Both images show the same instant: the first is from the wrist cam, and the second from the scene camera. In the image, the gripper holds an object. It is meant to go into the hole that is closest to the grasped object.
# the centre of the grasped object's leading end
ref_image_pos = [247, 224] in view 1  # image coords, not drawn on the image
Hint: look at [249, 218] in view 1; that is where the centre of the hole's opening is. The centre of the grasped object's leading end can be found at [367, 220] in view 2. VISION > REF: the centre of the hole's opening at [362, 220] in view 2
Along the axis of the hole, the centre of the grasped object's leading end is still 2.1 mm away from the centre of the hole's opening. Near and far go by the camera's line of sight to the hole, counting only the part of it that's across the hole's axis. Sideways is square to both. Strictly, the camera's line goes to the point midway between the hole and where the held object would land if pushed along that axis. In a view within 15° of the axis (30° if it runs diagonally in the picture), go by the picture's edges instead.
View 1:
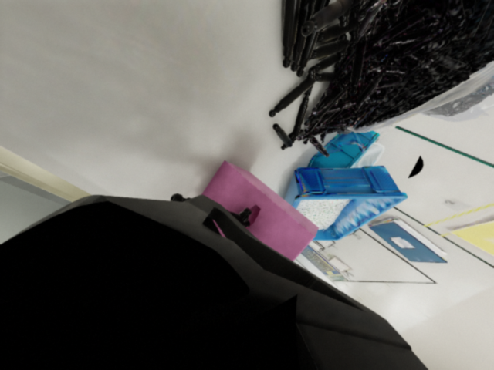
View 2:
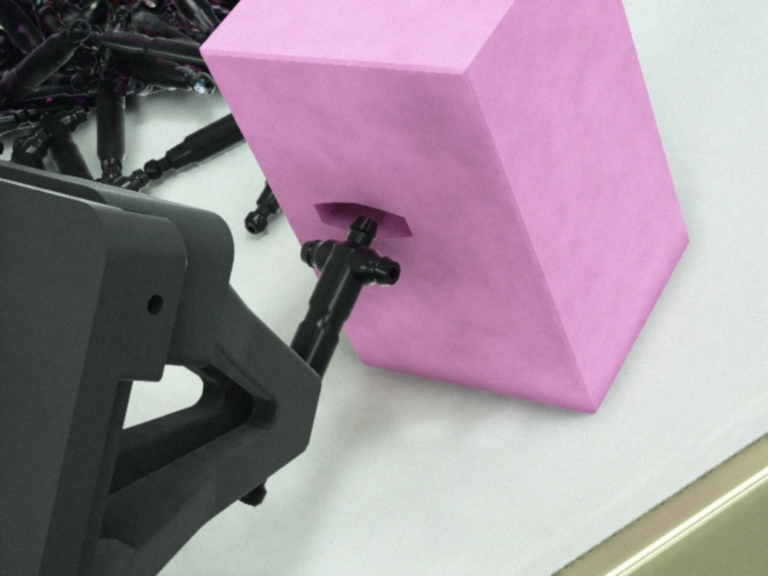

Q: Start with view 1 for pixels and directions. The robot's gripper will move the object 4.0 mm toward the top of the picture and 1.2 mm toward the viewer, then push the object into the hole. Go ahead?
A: No. Swing the object's tail end 18.8° toward the bottom of the picture and 10.6° toward the viewer, pivoting on its leading end. Then make that move, and push it straight in.
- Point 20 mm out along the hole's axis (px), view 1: [235, 219]
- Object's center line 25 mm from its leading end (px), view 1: [222, 215]
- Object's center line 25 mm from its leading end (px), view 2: [315, 339]
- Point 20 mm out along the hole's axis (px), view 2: [310, 293]
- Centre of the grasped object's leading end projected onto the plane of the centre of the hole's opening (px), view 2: [372, 213]
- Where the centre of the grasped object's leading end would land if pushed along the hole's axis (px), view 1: [249, 223]
